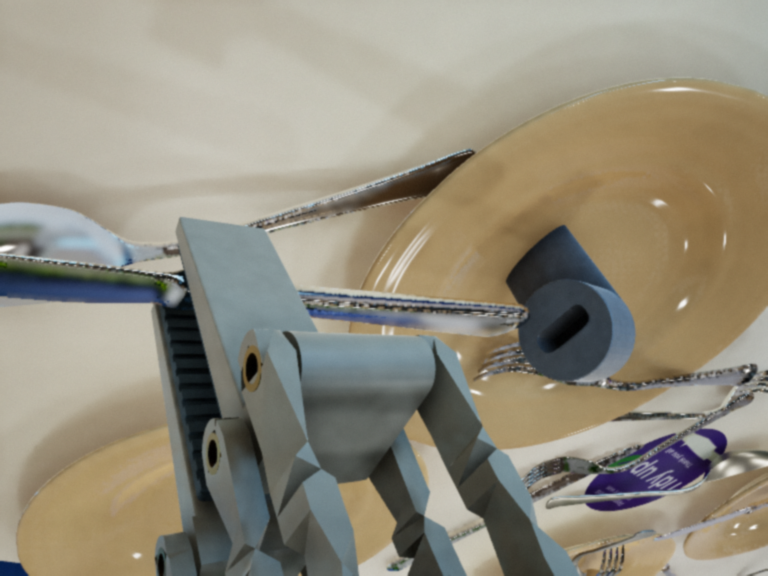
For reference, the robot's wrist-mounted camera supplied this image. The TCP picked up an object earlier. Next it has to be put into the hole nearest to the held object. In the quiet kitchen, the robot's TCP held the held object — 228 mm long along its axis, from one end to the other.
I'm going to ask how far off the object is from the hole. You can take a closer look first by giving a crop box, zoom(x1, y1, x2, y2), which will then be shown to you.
zoom(330, 140, 710, 520)
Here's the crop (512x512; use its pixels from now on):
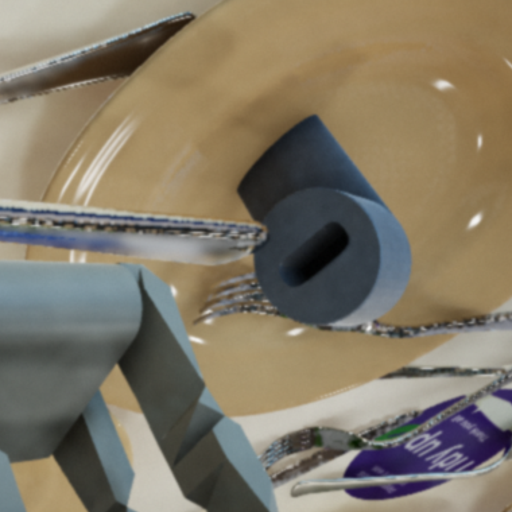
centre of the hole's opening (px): (313, 255)
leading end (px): (254, 246)
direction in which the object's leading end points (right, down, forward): [0.82, 0.11, 0.56]
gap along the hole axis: 28.1 mm
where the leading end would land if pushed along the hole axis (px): (307, 254)

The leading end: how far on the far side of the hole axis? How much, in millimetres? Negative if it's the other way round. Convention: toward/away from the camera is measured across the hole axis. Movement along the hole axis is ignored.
1.7

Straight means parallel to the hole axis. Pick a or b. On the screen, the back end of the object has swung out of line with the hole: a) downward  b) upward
a

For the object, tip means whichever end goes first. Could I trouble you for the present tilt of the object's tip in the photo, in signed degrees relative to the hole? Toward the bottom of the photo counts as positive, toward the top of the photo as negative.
-2°

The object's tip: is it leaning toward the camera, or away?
toward
